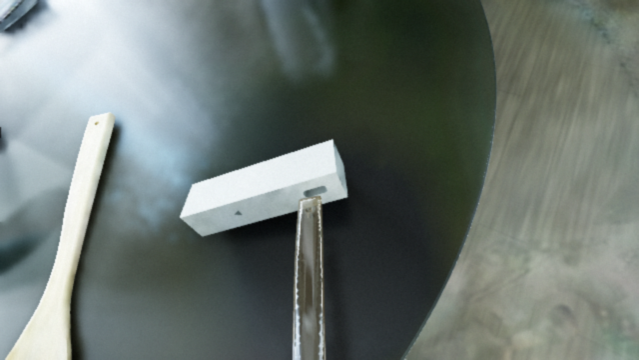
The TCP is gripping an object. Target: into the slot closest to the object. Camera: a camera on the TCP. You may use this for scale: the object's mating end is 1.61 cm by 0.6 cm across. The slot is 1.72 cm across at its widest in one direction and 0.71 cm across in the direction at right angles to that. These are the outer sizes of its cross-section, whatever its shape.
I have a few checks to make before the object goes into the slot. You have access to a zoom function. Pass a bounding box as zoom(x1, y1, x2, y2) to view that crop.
zoom(260, 170, 360, 270)
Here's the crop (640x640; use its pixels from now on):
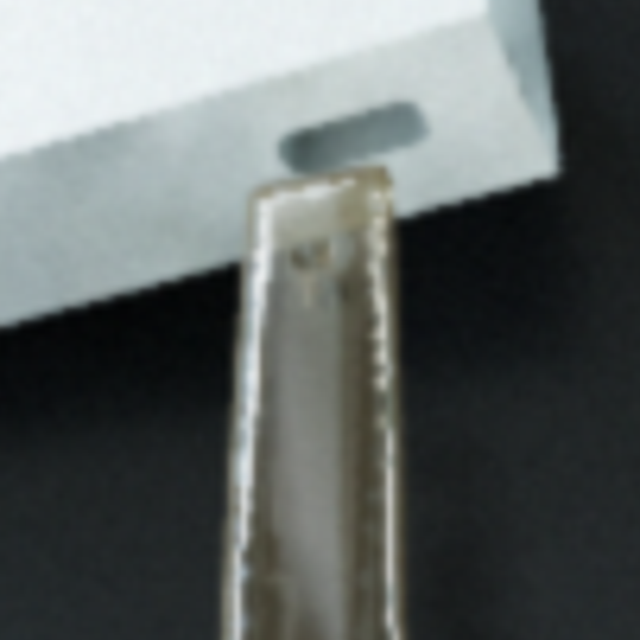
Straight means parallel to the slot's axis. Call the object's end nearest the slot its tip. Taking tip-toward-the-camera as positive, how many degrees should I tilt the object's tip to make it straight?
6.3 degrees
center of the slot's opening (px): [353, 138]
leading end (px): [321, 185]
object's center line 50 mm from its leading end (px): [318, 575]
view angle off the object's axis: 42.0°
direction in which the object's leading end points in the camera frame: [-0.02, -0.62, 0.78]
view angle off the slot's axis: 46.9°
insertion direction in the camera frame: [-0.03, -0.70, 0.71]
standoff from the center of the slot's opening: 5 mm
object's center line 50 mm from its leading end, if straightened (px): [327, 611]
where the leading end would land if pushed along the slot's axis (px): [320, 153]
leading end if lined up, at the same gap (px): [354, 171]
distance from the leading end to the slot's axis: 4 mm
